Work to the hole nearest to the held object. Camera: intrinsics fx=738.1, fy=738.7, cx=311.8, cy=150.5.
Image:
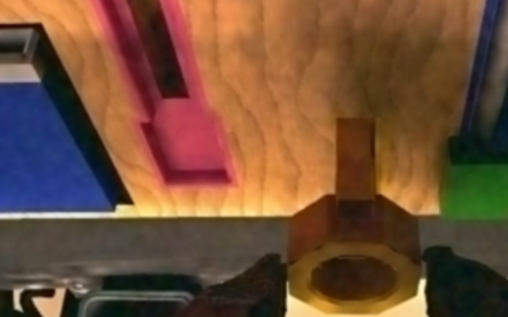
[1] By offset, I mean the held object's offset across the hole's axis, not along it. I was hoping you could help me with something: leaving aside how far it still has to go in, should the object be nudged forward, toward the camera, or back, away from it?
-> back
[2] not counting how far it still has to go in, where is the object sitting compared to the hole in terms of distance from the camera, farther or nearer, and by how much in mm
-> nearer, 14.1 mm
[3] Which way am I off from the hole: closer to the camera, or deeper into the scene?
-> Closer to the camera.
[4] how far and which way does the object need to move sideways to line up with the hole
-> 2.4 mm right
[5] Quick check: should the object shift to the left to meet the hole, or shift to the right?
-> It should shift to the right.
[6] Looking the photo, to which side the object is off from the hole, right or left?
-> Left
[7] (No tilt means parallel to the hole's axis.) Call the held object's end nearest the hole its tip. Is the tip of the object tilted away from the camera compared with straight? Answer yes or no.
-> yes
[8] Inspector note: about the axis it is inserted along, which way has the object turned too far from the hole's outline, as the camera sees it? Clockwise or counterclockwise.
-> clockwise
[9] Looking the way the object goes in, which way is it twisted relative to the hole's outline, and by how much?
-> Clockwise, 2°
